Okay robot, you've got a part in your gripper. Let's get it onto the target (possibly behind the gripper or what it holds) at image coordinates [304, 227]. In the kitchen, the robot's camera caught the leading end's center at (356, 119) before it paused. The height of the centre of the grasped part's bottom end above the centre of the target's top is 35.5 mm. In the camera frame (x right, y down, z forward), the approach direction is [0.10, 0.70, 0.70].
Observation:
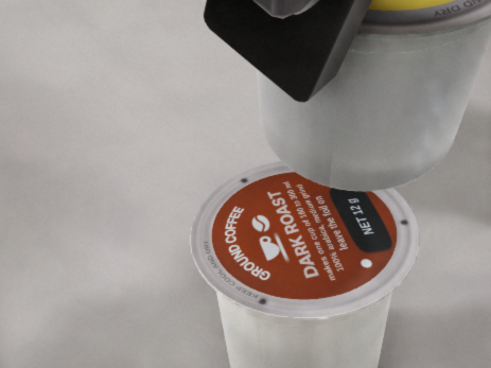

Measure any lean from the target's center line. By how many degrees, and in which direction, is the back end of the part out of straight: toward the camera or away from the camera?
9°, toward the camera

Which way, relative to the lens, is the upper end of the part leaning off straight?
Toward the lens

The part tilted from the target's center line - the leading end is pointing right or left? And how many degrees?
left, 3 degrees

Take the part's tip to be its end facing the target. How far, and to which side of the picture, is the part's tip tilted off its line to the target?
3° to the left

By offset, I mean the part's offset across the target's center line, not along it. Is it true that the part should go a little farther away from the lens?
Yes

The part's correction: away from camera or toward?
Away from the camera.
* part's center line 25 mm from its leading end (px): (370, 19)
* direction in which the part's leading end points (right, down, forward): [0.06, 0.58, 0.81]
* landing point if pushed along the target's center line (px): (350, 249)
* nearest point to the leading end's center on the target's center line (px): (304, 97)
